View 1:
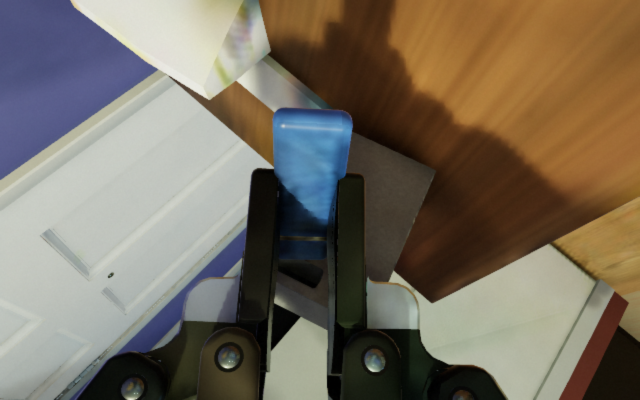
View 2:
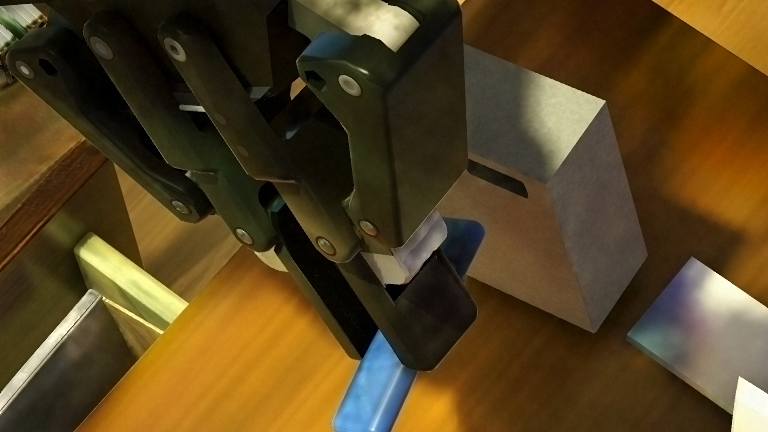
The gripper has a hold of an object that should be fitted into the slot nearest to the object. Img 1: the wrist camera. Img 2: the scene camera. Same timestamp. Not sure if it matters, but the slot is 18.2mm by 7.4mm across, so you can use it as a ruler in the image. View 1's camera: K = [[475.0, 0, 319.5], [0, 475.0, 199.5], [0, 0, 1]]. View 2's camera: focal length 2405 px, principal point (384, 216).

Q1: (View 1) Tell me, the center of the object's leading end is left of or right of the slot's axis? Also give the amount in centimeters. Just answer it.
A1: 0.0 cm
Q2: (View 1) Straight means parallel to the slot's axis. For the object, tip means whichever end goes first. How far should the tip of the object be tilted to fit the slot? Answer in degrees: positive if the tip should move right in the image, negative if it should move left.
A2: -2°
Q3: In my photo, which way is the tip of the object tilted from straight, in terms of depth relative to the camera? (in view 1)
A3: Toward the camera
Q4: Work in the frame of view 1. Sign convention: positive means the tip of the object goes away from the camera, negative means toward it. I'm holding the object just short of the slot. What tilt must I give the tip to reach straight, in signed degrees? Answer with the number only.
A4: 10
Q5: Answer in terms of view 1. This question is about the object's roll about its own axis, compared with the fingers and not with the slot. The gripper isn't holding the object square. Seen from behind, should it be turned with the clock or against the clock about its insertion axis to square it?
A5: It should be turned with the clock.
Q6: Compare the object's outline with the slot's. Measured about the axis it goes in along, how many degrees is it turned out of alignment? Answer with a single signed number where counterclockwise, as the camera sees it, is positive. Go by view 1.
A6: +27 degrees
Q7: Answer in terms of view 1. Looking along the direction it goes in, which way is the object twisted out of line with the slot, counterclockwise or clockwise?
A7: It's twisted 27° counterclockwise out of line.
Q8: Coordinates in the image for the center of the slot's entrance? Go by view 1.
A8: (296, 268)
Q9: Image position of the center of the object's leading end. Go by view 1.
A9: (300, 254)
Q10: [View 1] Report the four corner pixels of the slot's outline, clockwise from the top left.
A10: (277, 246), (325, 270), (315, 290), (266, 265)
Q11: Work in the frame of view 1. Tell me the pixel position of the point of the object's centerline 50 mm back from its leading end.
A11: (314, 138)
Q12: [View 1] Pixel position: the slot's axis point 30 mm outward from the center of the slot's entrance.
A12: (303, 232)
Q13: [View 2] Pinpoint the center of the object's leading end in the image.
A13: (461, 220)
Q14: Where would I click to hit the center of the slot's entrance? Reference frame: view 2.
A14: (495, 177)
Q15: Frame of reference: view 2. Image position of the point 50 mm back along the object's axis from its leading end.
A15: (366, 409)
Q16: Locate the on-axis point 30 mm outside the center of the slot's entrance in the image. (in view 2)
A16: (424, 274)
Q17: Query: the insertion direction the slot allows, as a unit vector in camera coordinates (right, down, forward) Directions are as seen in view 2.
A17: [0.56, -0.75, 0.35]
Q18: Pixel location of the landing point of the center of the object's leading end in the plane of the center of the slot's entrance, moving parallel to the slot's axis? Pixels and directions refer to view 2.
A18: (493, 176)
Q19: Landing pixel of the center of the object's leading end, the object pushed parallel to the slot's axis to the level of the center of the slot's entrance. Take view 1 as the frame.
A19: (297, 268)
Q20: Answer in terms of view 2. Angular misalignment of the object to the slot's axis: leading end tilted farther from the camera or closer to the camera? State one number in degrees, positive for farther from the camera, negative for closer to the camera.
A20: -5
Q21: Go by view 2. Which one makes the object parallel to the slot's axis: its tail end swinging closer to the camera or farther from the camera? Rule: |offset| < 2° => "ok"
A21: closer
